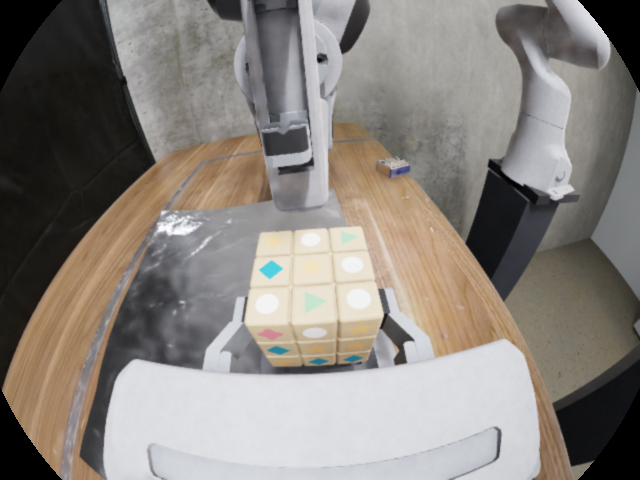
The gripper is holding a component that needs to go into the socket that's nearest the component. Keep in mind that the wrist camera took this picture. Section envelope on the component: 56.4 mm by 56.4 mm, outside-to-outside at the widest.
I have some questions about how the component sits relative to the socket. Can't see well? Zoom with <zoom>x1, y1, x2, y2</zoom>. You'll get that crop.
<zoom>180, 180, 430, 430</zoom>
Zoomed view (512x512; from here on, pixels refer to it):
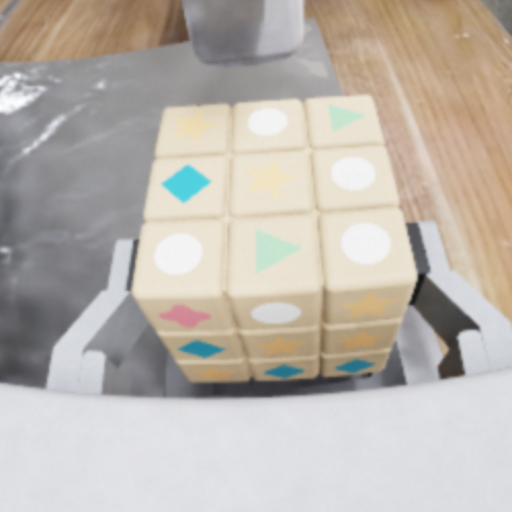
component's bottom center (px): (281, 296)
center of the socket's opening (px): (282, 317)
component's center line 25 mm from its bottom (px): (277, 254)
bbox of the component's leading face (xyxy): [188, 219, 384, 383]
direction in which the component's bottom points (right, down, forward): [0.04, 0.74, 0.68]
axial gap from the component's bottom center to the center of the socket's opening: 34.7 mm
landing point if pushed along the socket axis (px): (289, 342)
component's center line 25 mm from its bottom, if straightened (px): (273, 250)
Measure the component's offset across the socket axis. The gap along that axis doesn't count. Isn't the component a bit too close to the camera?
Yes
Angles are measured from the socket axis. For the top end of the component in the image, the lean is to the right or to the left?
right
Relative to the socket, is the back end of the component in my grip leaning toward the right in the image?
Yes
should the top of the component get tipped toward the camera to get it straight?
no
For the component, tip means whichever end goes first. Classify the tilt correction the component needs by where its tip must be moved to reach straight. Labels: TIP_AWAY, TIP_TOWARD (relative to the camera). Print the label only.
TIP_TOWARD
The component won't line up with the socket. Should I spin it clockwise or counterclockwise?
Spin it 3° counterclockwise.
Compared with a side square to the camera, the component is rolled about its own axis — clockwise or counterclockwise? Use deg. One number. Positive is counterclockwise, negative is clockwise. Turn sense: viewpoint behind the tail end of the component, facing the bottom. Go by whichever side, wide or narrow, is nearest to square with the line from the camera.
-3
